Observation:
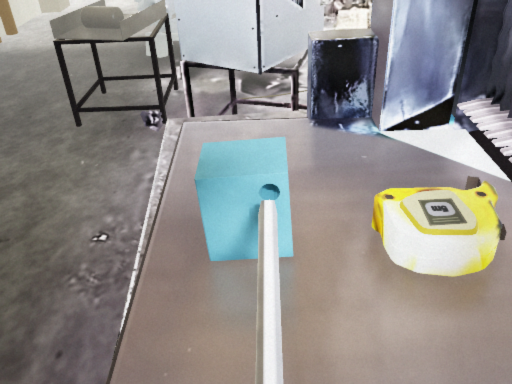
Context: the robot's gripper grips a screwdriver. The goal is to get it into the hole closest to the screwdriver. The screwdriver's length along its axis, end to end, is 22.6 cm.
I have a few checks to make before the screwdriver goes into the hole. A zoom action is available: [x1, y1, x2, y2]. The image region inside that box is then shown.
[220, 150, 320, 250]
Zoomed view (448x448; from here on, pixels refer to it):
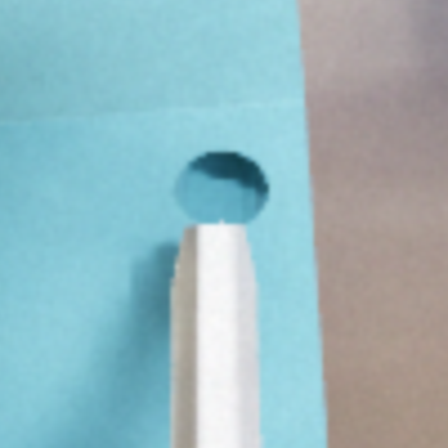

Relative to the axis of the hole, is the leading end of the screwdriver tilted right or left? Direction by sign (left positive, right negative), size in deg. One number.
-1

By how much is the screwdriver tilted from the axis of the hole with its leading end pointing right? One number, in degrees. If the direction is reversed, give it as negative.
1

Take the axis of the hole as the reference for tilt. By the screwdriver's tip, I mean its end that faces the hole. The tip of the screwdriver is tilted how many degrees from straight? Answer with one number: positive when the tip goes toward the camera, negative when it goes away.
-2°

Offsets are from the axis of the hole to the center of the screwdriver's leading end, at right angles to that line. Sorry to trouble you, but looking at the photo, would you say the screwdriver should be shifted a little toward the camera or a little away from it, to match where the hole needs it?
away

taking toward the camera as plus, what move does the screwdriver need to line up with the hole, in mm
-3.9 mm

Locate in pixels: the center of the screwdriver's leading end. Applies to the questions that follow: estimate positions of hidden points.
(214, 226)

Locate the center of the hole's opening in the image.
(220, 190)

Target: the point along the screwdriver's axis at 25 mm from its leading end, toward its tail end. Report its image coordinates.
(211, 374)

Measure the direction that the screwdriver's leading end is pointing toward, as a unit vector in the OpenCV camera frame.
[0.03, -0.52, 0.86]

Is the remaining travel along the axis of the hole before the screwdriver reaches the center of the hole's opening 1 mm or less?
No

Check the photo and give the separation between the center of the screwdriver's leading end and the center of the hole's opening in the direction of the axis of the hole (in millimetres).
12.6 mm

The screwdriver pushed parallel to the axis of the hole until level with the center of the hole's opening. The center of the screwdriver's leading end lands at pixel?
(213, 159)

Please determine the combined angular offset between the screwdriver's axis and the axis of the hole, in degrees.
2°

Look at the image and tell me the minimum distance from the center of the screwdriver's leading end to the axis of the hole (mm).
3.9 mm
